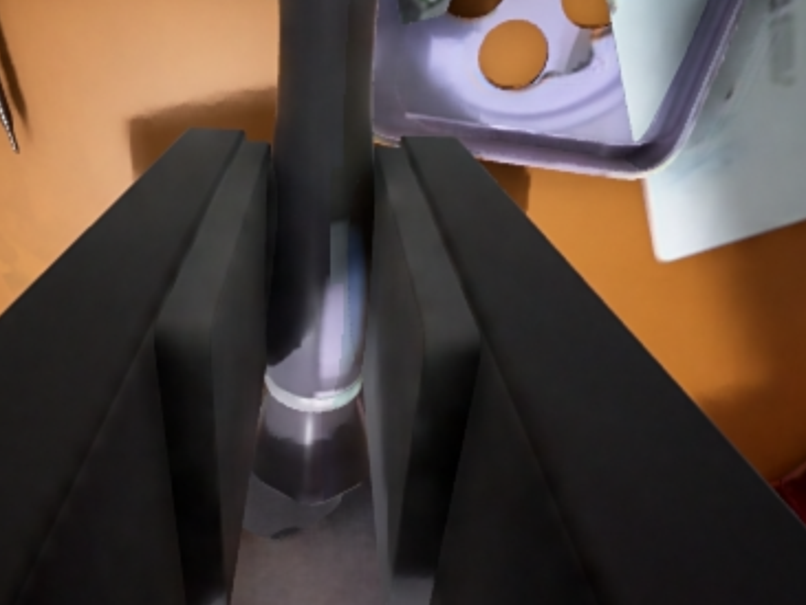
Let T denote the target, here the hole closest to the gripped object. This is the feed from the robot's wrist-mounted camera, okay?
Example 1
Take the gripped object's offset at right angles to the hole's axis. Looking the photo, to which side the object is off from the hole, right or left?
Right
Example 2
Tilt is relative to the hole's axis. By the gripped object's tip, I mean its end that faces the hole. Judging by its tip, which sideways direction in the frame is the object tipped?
Left
